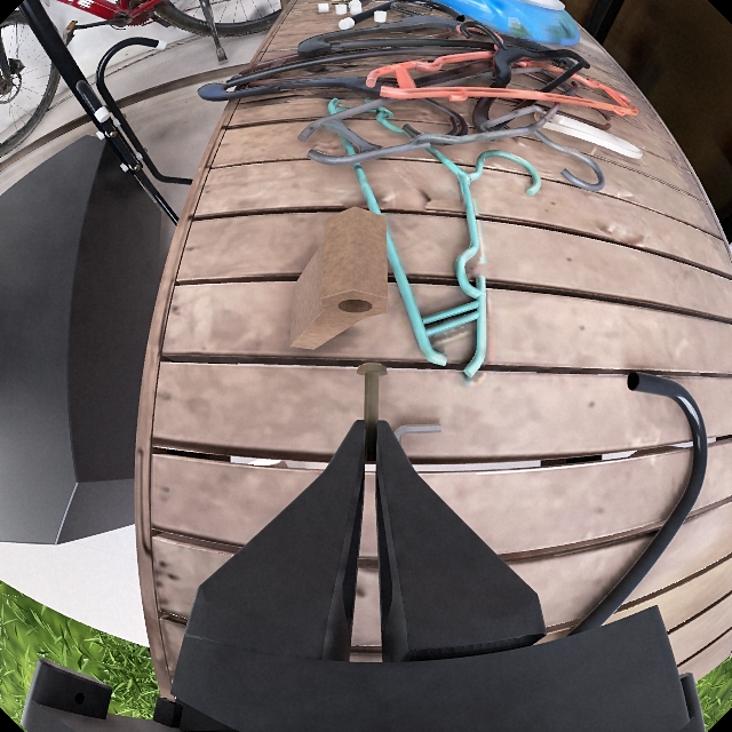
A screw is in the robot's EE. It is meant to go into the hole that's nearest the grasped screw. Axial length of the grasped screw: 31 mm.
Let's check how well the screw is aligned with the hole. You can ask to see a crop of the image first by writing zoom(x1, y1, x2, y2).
zoom(200, 180, 490, 470)
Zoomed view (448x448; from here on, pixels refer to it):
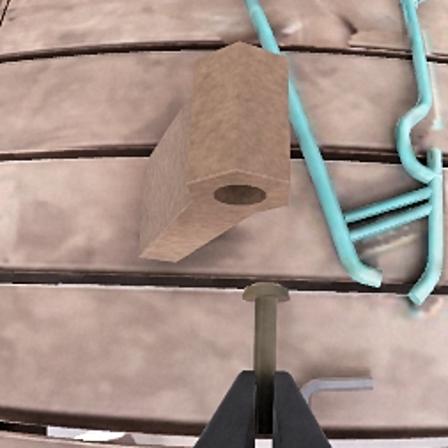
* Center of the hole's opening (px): [239, 195]
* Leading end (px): [266, 284]
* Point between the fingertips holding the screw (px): [264, 392]
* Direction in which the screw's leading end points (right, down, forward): [0.02, -0.98, 0.21]
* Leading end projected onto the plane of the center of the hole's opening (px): [266, 190]
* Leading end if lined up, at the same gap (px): [237, 287]

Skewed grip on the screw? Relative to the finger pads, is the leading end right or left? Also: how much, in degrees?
0 degrees

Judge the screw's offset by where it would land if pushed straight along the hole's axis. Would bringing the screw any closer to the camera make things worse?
Yes
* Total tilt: 1 degree
